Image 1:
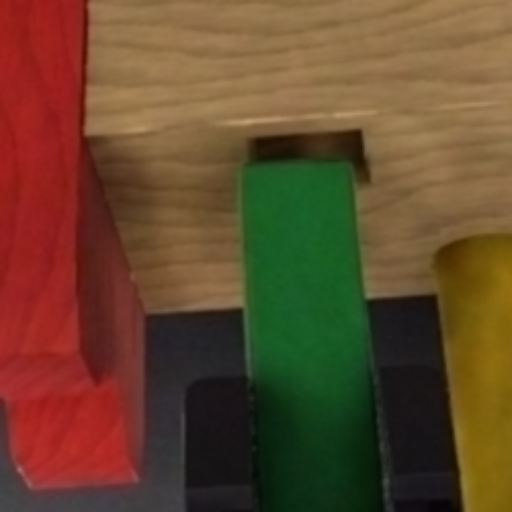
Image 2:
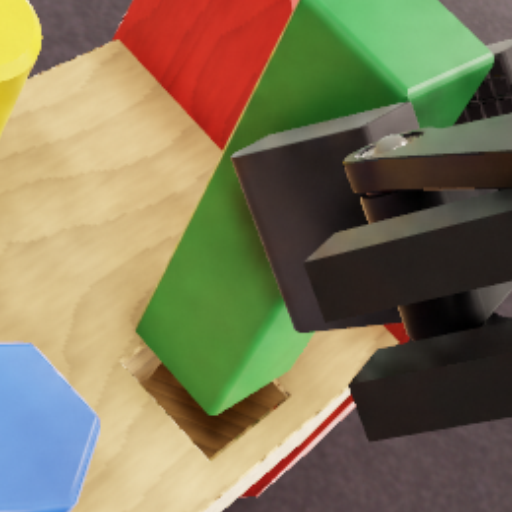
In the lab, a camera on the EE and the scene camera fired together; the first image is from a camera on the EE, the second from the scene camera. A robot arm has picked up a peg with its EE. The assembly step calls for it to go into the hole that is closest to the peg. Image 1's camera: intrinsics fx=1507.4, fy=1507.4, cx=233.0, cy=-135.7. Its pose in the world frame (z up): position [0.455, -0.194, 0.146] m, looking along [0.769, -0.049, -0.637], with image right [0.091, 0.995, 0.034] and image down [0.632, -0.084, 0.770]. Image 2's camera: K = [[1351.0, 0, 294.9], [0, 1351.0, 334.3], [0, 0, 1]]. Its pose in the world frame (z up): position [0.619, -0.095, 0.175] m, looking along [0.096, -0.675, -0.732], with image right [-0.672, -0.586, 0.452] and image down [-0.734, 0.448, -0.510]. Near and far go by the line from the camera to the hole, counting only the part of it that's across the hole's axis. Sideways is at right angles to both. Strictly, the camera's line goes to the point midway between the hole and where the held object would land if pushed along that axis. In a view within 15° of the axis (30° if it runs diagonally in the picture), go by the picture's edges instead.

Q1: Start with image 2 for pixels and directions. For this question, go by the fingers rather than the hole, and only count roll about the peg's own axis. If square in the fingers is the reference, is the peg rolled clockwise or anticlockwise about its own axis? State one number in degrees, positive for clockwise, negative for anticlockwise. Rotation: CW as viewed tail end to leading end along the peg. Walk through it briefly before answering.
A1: Across its leading end, its midline runs from (172, 308) to (251, 396)
Square in the fingers, that would run from (170, 309) to (253, 395)
So it's rolled about 3° clockwise
Answer: 3
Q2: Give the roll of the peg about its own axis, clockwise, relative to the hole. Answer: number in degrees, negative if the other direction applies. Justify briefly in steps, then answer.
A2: Across its leading end, its midline runs from (172, 308) to (251, 396)
Matched to the hole, that would run from (169, 310) to (255, 393)
So it's rolled about 5° clockwise
Answer: 5
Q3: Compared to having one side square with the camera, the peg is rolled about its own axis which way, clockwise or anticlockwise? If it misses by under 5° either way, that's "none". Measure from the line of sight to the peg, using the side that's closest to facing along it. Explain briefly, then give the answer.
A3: Across its leading end, its midline runs from (172, 308) to (251, 396)
Square to the camera, that would run from (158, 320) to (264, 382)
So it's rolled about 24° clockwise
Answer: clockwise
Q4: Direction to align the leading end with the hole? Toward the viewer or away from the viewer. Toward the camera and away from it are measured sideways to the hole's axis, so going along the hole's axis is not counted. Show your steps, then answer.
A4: Image 2: leading end at (211, 351), hole at (207, 378)
Image 1: leading end at (293, 178), hole at (309, 162)
Let g be the gap along the axis, d the offset away from image 2's camera, and s the offset to the right in image 2
s ≈ -1.7 mm
In image 2 it looks 2.9 mm out along the axis: 0.63 g + 0.78 d + 0.01 s = 2.9
In image 1 it looks 2.0 mm out along the axis: 0.88 g + 0.1 d - 0.46 s = 2.0
Solving: g = 1.1 mm, d = 2.9 mm
Answer: toward
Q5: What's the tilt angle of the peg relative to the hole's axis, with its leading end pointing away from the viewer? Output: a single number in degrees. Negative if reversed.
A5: -1
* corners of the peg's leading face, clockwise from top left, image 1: (238, 159), (352, 154), (344, 197), (237, 201)
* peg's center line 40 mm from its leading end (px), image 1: (317, 491)
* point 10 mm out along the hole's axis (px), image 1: (314, 231)
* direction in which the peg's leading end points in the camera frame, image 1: [-0.05, -0.83, 0.55]
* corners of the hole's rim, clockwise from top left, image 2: (122, 361), (205, 304), (288, 395), (209, 458)
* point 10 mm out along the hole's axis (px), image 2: (242, 336)
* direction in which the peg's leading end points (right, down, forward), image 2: [-0.38, 0.58, 0.72]
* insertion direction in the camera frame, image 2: [-0.45, 0.51, 0.73]
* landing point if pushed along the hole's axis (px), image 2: (208, 356)
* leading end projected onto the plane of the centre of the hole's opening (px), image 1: (292, 171)
